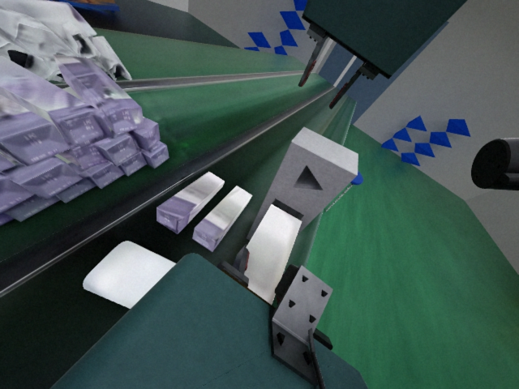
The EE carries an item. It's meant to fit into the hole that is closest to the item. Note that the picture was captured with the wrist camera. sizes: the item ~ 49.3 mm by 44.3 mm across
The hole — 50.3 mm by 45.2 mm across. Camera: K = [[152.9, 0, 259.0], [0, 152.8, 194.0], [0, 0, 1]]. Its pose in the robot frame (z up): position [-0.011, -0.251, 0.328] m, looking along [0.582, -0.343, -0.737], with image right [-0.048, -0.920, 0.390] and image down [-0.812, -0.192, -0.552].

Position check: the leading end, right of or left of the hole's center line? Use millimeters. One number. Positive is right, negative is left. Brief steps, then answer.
Leading end at x=281, y=220, hole at x=283, y=214
Gap along the axis ≈ 14.7 mm
Pushed straight in, it lands at x=284, y=213
Its miss has a component of 0.3 px right
Scale that way ≈ 0.63 px/mm
Offset = 0.3 / 0.63 = 0.5 mm
Answer: 0.5

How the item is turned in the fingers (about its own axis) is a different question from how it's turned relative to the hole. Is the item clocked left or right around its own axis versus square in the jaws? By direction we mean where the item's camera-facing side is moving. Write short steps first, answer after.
Across its leading end, its midline runs from x=267, y=212 to x=295, y=228
Square in the fingers, that would run from x=268, y=210 to x=293, y=229
So it's rolled about 14° left
Answer: left

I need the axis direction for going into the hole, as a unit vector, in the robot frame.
[0.85, -0.53, 0.00]

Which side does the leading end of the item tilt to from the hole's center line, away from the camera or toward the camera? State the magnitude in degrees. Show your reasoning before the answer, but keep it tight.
If it were straight, the item would be seen about 51° from end-on
It's seen about 55° from end-on
Its tail end leans 55 - 51 = 4° away from the camera, so its leading end points toward the camera
Answer: 4 degrees toward

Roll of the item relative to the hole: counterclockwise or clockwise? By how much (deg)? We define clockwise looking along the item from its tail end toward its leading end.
0 degrees

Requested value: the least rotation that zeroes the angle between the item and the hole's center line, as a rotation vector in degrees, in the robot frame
[2, 3, -2]
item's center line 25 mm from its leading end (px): x=275, y=232
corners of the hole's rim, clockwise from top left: x=274, y=198, x=304, y=215, x=291, y=229, x=266, y=214
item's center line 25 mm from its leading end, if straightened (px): x=275, y=232
